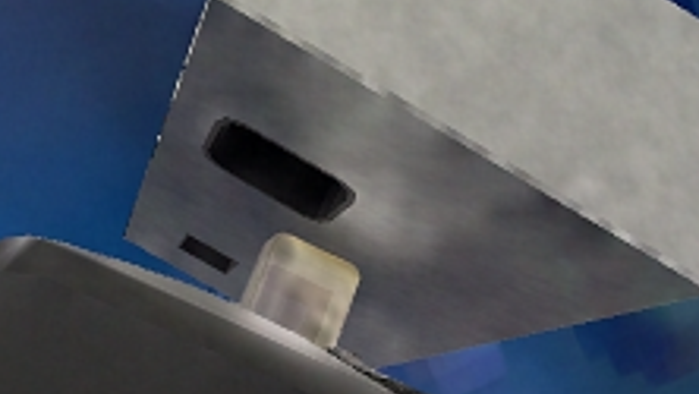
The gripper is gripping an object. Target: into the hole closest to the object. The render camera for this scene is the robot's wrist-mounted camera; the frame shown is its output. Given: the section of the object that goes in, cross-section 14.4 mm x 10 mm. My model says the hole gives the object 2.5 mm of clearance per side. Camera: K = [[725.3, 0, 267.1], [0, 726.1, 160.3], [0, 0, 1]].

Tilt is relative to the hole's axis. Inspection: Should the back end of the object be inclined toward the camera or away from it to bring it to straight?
The back end should be inclined 4° toward the camera.
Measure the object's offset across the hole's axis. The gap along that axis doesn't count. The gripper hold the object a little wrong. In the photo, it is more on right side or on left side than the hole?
Right side
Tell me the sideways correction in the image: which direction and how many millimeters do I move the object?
Left, 9.9 mm
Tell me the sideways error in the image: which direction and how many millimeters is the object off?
Right, 9.9 mm
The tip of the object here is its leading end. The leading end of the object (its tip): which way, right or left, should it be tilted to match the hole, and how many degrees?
Right, 4°
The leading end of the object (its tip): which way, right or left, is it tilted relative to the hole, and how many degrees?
Left, 4°
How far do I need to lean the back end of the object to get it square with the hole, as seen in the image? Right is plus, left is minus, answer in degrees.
-4°
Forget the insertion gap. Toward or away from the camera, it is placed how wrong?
Too far away from the camera
